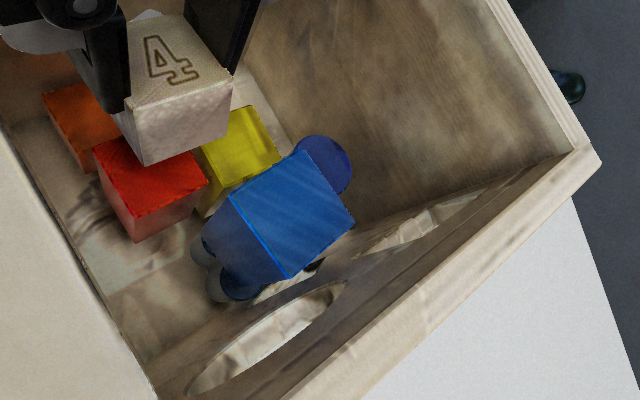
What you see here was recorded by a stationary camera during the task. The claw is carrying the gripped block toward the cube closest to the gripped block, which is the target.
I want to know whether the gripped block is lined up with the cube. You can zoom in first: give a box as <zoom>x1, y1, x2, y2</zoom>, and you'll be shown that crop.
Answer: <zoom>20, 10, 260, 250</zoom>
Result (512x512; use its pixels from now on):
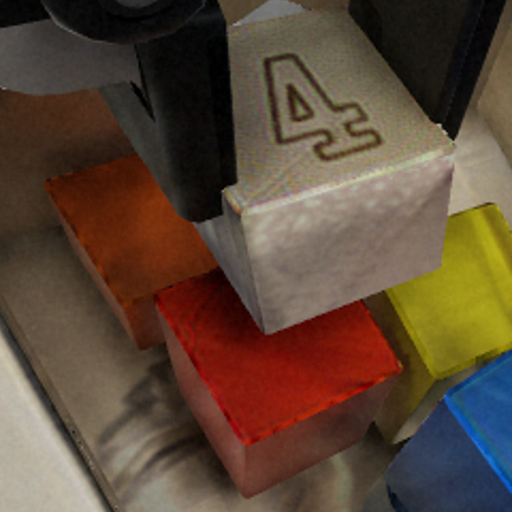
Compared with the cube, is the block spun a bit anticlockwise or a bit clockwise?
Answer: clockwise
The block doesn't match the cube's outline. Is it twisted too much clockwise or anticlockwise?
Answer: clockwise
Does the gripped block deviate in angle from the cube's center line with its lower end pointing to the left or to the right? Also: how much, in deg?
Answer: Right, 8 degrees
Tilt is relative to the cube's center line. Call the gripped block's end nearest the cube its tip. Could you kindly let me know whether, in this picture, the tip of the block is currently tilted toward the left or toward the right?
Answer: The tip is tilted toward the right.
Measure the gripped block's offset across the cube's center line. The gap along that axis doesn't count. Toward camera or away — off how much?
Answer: 13 mm away from the camera.
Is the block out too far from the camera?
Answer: Yes
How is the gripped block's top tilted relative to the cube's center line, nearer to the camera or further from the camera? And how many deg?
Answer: Further, 11 degrees
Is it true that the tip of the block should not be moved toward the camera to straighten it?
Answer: Yes
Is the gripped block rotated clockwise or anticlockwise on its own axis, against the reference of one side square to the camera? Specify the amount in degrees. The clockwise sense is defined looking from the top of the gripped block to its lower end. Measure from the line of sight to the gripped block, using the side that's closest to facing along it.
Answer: Anticlockwise, 23 degrees
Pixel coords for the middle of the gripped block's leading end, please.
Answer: (312, 232)
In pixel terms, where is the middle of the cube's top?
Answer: (284, 332)
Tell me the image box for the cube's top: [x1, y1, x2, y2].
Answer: [147, 228, 407, 448]
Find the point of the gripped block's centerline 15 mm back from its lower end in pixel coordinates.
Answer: (305, 165)
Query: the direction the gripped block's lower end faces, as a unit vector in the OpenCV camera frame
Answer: [-0.29, 0.45, 0.84]
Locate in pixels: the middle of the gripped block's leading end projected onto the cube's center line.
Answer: (287, 305)
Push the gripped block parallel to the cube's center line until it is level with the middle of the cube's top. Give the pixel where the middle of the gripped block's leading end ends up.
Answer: (307, 264)
